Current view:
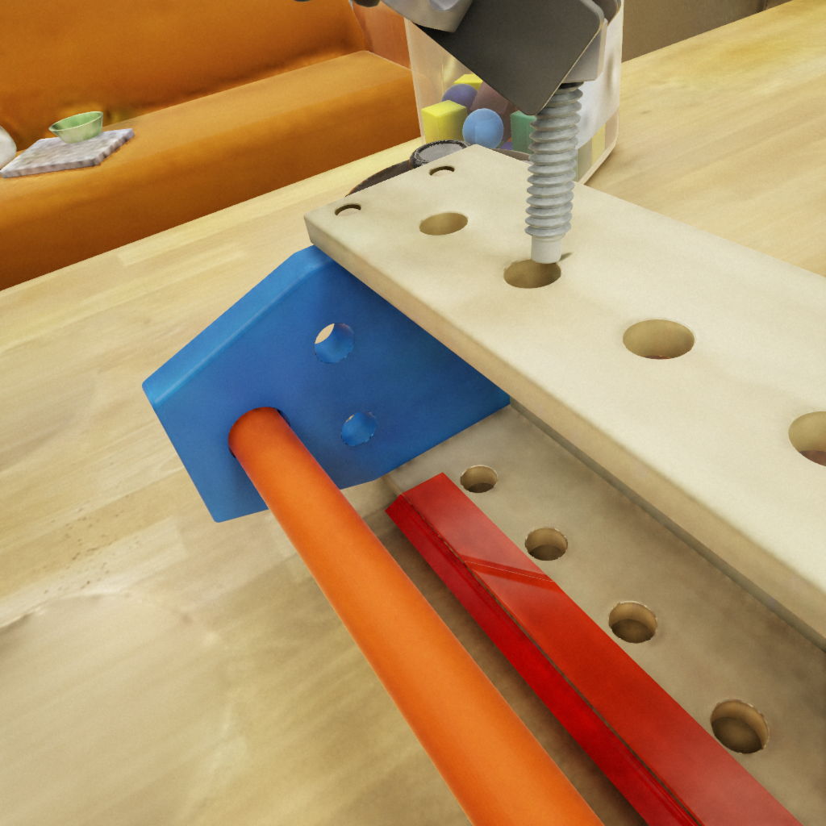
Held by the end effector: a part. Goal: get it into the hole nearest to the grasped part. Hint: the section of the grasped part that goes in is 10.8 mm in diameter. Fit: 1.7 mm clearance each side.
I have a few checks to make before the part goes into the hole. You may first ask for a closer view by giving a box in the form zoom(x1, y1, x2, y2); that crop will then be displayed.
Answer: zoom(410, 50, 710, 350)
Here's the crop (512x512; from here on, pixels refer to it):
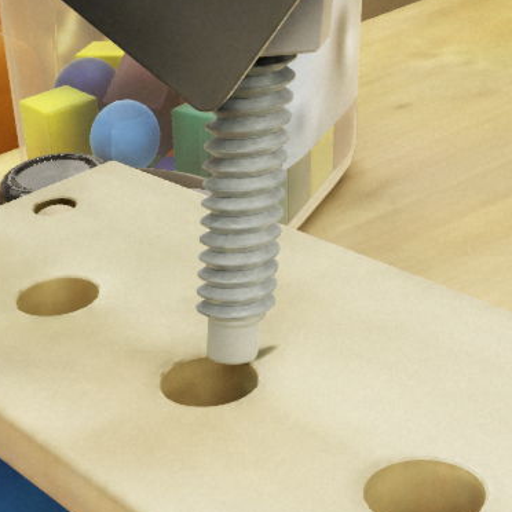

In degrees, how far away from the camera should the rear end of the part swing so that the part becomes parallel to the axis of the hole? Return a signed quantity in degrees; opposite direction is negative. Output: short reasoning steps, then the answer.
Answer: If it were straight, the part would be seen about 61° from end-on
It's seen about 68° from end-on
Its rear end leans 68 - 61 = 7° away from the camera, so its bottom points toward the camera
Answer: -7

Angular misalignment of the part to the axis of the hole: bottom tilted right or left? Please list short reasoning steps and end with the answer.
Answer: Bottom at (231, 356)
30 mm back along its center line: (246, 137)
If it were straight, that would be at (224, 148)
The difference has a component of 23.7 px right
At about 7.91 px/mm, that's 23.7 / 7.91 = 3.0 mm
Its rear end leans asin(3.0 / 30) = 6° that way, so its bottom points left
Answer: left
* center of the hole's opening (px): (208, 379)
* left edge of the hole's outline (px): (159, 383)
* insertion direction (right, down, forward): [0.16, 0.74, 0.65]
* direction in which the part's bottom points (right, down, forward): [0.04, 0.82, 0.56]
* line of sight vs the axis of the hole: 60°
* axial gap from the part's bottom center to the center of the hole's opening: 3.4 mm
